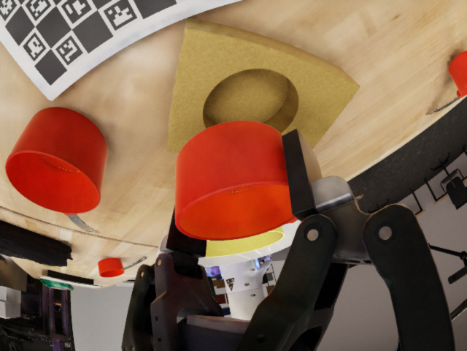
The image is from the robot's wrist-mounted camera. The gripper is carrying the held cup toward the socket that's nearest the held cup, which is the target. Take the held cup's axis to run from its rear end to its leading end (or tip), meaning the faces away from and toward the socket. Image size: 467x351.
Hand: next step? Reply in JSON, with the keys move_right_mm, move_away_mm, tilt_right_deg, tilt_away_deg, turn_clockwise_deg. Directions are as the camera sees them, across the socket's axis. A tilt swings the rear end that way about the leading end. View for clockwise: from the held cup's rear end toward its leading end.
{"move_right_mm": 19.3, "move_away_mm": -0.5, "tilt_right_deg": 0, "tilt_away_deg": 0, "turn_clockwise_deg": 0}
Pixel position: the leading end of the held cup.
[233, 161]
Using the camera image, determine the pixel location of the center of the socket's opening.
[252, 112]
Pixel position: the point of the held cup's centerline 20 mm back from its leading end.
[240, 193]
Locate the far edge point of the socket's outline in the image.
[259, 144]
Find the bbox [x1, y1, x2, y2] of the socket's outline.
[202, 68, 298, 146]
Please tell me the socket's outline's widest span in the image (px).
98
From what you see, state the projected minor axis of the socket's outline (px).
75
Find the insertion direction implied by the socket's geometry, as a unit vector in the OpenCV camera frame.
[-0.18, -0.82, 0.55]
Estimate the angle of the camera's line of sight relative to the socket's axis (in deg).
41
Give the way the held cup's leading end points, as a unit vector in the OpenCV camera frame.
[-0.17, -0.82, 0.55]
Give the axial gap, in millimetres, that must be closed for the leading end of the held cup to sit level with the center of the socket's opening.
32.8 mm
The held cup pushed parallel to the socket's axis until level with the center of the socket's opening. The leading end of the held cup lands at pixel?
[224, 122]
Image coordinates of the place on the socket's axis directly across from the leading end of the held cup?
[267, 151]
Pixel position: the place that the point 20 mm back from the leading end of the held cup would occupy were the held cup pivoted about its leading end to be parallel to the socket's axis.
[240, 193]
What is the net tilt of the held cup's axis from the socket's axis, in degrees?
0
